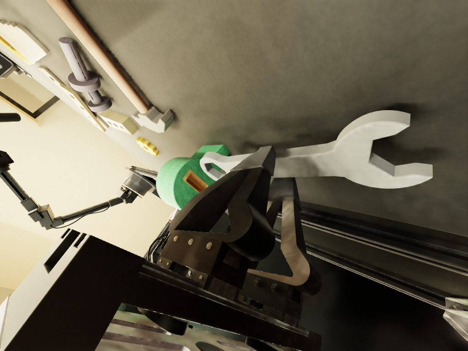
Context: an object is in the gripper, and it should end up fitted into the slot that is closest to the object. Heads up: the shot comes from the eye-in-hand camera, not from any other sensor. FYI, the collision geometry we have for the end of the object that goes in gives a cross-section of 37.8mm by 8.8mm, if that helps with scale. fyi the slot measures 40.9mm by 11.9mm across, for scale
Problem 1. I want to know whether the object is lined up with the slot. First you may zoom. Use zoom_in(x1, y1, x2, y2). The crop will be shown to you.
zoom_in(150, 80, 350, 280)
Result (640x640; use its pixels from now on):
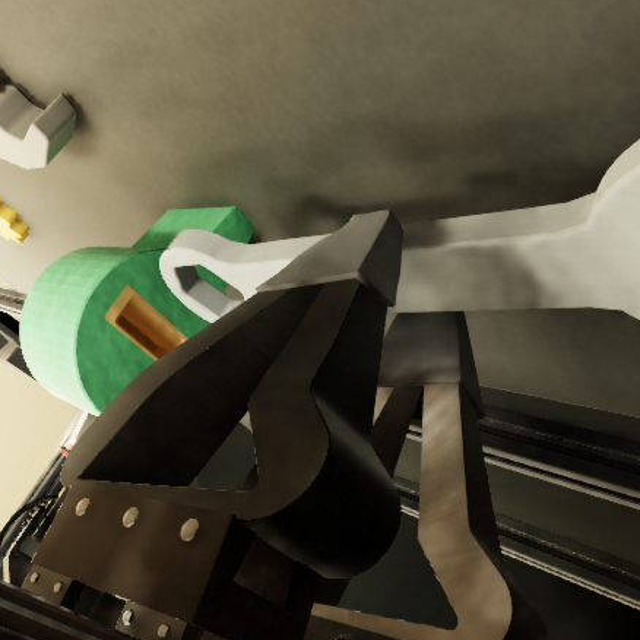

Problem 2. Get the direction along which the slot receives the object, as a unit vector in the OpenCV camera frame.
[-0.67, -0.09, 0.74]

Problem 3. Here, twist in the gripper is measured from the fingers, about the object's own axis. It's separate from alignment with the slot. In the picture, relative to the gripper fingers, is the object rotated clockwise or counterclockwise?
It's rotated clockwise.

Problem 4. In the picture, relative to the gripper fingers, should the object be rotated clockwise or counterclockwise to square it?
It should be rotated counterclockwise.

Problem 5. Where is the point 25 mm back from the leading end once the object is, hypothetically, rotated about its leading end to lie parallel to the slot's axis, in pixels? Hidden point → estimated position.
(230, 292)

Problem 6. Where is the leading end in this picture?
(182, 287)

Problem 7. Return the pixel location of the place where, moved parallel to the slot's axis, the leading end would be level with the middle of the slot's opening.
(147, 283)

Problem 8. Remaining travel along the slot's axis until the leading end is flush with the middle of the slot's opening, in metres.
0.0223 m

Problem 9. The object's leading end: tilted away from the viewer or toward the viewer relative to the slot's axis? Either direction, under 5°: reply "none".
none

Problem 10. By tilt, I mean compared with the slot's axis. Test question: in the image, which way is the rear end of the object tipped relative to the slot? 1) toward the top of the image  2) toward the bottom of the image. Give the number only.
1

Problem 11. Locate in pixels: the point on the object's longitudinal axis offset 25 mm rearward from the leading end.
(231, 283)

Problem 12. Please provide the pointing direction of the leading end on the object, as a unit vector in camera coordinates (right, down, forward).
[-0.69, 0.02, 0.73]

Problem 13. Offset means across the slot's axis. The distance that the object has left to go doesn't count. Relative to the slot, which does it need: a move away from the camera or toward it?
away

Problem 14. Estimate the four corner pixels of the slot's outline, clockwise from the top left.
(133, 294), (205, 358), (188, 384), (113, 321)

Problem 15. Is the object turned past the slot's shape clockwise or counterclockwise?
clockwise

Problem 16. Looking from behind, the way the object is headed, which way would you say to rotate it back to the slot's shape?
Counterclockwise.

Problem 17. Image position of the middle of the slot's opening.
(162, 341)
